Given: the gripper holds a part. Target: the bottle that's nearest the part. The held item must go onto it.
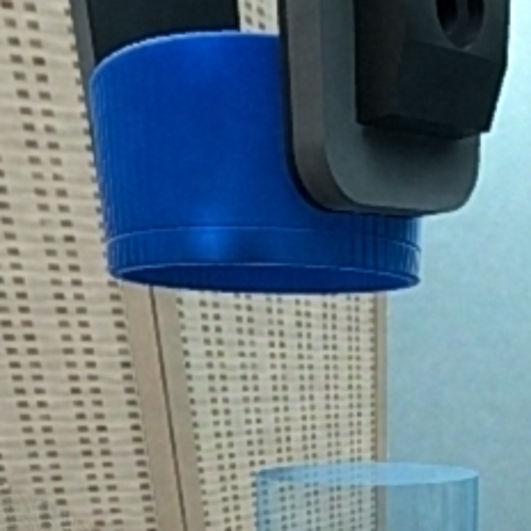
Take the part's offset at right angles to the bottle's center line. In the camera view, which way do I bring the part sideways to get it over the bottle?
To the right
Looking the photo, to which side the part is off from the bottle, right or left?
Left
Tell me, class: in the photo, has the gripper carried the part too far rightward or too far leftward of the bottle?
It has carried it too far leftward.
